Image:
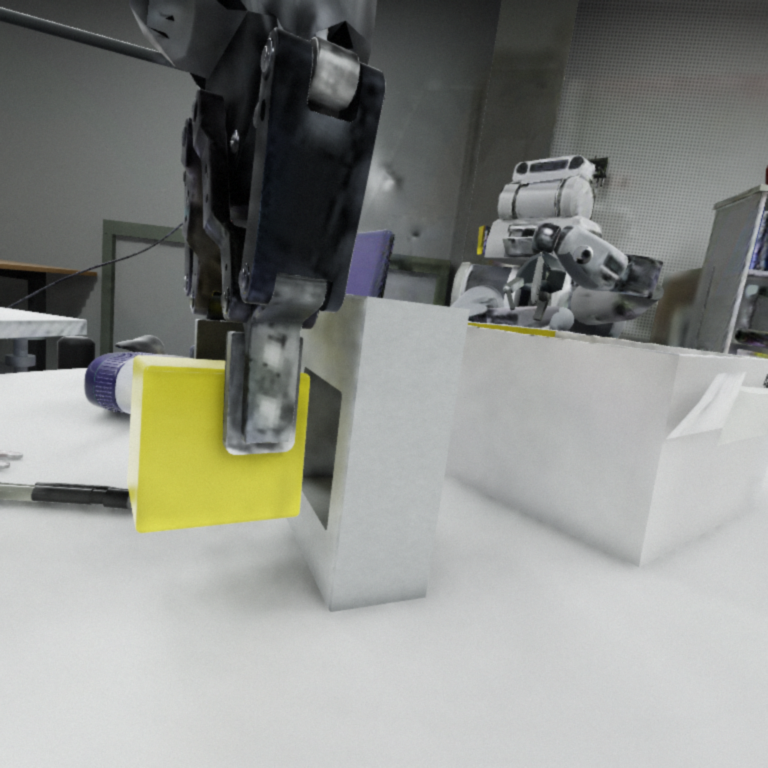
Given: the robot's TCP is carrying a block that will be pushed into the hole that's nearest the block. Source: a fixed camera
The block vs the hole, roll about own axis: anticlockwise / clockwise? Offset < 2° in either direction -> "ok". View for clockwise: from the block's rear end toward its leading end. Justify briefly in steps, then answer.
Across its leading end, its midline runs from (277, 495) to (287, 368)
Matched to the hole, that would run from (275, 492) to (289, 368)
So it's rolled about 6° anticlockwise
Answer: Anticlockwise

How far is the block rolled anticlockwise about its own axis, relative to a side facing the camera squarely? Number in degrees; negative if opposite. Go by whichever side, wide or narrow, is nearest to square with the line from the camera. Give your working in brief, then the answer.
Across its leading end, its midline runs from (277, 495) to (287, 368)
Square to the camera, that would run from (281, 497) to (282, 368)
So it's rolled about 12° clockwise
Answer: -12

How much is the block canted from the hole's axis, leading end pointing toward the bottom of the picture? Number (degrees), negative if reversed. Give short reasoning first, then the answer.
Leading end at (282, 432)
30 mm back along its center line: (198, 433)
If it were straight, that would be at (197, 431)
The difference has a component of 1.5 px toward the bottom of the picture
At about 2.88 px/mm, that's 1.5 / 2.88 = 0.5 mm
Its rear end leans asin(0.5 / 30) = 1° that way, so its leading end points toward the top of the picture
Answer: -1

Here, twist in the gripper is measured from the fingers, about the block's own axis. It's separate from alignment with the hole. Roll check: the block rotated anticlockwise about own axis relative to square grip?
Yes

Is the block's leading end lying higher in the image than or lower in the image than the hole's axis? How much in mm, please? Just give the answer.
Higher, 3.3 mm

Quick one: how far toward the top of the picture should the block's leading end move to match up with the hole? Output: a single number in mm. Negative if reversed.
-3.3

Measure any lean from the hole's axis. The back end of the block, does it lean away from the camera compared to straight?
No

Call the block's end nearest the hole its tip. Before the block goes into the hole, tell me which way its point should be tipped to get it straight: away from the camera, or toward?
Toward

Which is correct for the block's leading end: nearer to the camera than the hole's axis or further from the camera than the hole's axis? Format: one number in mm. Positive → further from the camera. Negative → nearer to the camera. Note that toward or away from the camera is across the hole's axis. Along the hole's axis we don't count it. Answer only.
-1.2

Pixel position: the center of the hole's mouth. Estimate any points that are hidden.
(314, 441)

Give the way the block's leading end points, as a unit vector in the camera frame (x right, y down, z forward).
[0.86, 0.04, 0.51]

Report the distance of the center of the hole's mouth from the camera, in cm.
19.2 cm

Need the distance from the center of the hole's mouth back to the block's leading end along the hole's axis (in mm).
12.9 mm

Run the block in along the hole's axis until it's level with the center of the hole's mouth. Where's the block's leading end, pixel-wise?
(315, 432)
